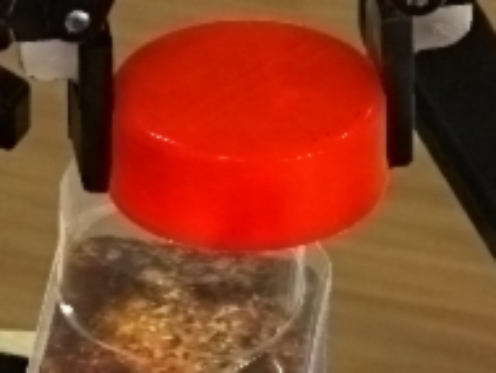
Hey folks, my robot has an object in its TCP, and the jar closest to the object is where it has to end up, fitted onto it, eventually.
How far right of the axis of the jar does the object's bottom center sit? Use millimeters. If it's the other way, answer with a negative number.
+12.6

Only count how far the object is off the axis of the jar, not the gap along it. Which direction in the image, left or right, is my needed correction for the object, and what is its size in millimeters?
Left, 12.6 mm

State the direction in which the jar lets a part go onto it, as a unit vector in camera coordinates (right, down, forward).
[-0.01, 0.74, 0.67]

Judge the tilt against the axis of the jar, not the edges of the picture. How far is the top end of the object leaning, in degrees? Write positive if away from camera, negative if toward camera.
+11°

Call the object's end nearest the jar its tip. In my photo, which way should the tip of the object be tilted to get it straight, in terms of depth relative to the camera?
Away from the camera

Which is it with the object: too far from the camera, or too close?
Too close to the camera, 4.2 mm.

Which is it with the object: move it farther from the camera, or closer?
Move it farther from the camera, 4.2 mm.

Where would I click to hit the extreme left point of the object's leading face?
(105, 177)

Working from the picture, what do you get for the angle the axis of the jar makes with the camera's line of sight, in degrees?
47°

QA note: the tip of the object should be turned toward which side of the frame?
Left

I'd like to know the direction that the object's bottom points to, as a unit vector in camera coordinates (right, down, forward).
[0.02, 0.86, 0.51]

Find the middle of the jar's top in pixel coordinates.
(183, 197)

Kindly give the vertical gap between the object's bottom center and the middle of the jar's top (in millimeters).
10.3 mm

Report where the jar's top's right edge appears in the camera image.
(308, 202)

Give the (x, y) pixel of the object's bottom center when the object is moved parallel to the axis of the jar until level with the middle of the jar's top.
(244, 214)

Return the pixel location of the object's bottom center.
(246, 177)
